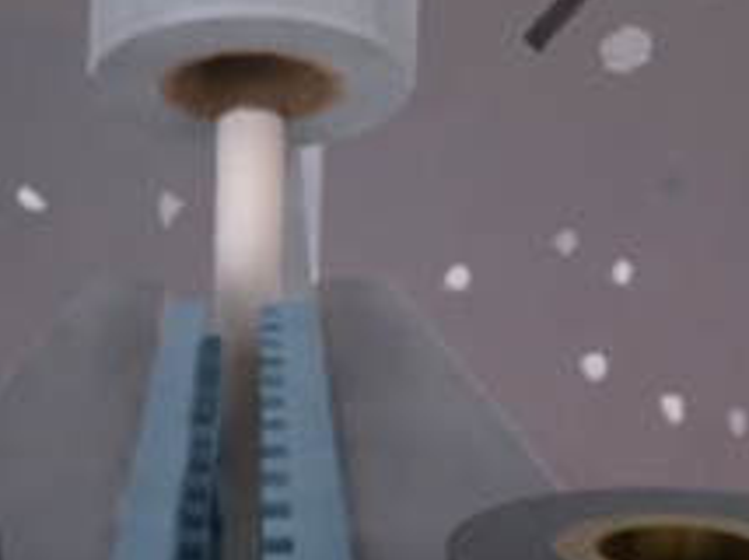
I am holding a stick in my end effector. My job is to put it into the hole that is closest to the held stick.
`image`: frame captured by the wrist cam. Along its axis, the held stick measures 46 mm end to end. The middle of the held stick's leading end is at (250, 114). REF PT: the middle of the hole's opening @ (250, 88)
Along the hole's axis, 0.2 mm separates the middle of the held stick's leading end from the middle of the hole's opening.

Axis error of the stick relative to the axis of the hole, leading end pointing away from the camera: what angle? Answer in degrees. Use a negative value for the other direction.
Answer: -2
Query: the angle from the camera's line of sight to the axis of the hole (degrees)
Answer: 67 degrees
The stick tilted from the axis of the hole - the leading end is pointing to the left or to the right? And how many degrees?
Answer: left, 1 degree
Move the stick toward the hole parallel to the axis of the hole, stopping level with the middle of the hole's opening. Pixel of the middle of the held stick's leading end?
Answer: (251, 112)
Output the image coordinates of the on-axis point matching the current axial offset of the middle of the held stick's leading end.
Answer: (250, 91)
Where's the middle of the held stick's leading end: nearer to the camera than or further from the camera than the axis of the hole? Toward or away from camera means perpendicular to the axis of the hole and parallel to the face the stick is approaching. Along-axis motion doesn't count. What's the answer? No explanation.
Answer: further
